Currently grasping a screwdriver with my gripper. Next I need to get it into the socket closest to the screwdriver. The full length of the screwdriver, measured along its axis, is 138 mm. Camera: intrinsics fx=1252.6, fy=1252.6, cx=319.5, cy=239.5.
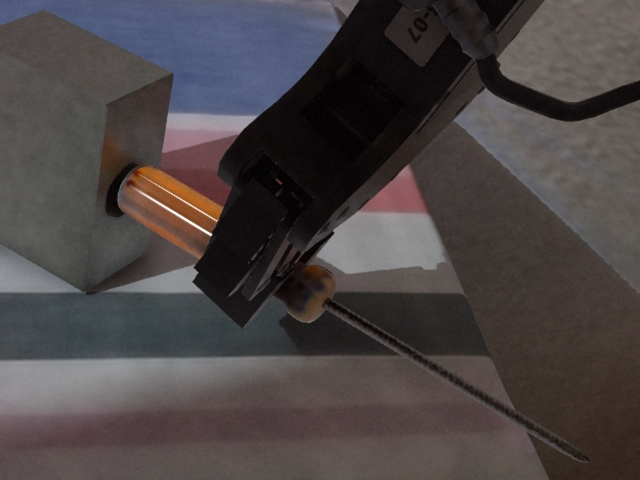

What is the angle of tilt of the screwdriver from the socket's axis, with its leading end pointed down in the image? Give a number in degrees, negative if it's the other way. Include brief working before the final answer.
Leading end at [128, 183]
50 mm back along its center line: [282, 276]
If it were straight, that would be at [283, 266]
The difference has a component of 9.3 px down in the image
At about 3.95 px/mm, that's 9.3 / 3.95 = 2.4 mm
Its back end leans asin(2.4 / 50) = 3° that way, so its leading end points up in the image
=> -3
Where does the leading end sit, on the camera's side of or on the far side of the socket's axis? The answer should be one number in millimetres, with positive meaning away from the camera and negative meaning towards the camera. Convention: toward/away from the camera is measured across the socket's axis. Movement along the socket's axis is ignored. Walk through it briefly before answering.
Leading end at [128, 183], socket at [125, 190]
Gap along the axis ≈ 0.9 mm
Pushed straight in, it lands at [126, 181]
Its miss has a component of 3.2 px towards the camera
Scale that way ≈ 1.84 px/mm
Offset = 3.2 / 1.84 = 1.7 mm
=> -1.7
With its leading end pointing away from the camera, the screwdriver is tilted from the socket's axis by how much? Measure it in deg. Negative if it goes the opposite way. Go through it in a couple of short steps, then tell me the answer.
If it were straight, the screwdriver would be seen about 61° from end-on
It's seen about 65° from end-on
Its back end leans 65 - 61 = 4° away from the camera, so its leading end points towards the camera
=> -4
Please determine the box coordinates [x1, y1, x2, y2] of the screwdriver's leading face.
[113, 161, 144, 204]
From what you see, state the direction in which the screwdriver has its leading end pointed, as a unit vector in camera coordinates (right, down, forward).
[-0.83, -0.49, 0.28]
